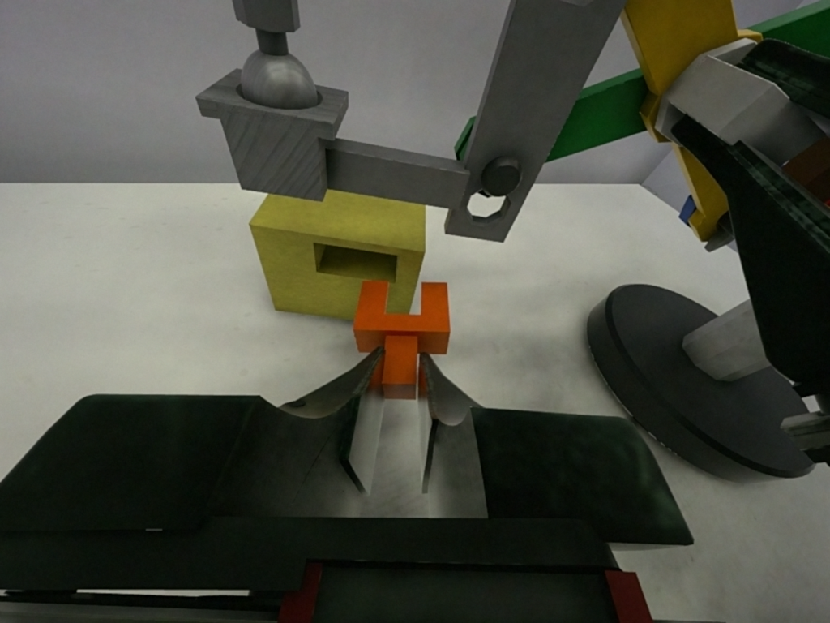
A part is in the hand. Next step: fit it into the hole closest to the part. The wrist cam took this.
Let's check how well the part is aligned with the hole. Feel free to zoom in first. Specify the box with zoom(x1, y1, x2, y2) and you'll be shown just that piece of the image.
zoom(270, 130, 570, 430)
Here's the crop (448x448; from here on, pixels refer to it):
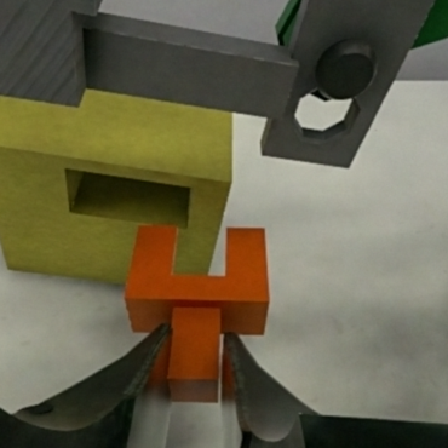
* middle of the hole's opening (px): (129, 200)
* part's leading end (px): (202, 245)
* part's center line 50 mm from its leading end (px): (194, 356)
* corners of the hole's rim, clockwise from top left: (64, 167), (194, 187), (186, 229), (69, 212)
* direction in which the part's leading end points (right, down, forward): [0.03, -0.76, 0.65]
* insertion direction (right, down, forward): [0.02, -0.77, 0.64]
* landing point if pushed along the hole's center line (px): (204, 210)
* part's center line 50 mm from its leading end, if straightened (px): (195, 358)
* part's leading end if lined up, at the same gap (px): (121, 235)

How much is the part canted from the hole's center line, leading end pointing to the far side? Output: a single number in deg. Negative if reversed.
+1

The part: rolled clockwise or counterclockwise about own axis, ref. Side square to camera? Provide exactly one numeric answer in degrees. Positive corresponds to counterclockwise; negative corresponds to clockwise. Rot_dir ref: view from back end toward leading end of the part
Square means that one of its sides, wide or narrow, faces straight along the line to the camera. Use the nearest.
+4

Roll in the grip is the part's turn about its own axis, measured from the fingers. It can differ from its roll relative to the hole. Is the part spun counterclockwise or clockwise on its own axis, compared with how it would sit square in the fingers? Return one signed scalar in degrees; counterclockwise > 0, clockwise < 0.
+1

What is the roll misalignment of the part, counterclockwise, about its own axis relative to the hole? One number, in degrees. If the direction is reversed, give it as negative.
+10

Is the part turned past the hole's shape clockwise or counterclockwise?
counterclockwise

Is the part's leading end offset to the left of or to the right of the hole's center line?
right

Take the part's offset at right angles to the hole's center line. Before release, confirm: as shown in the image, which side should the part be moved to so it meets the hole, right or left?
Left

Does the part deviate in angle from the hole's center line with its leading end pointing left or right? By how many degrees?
0 deg
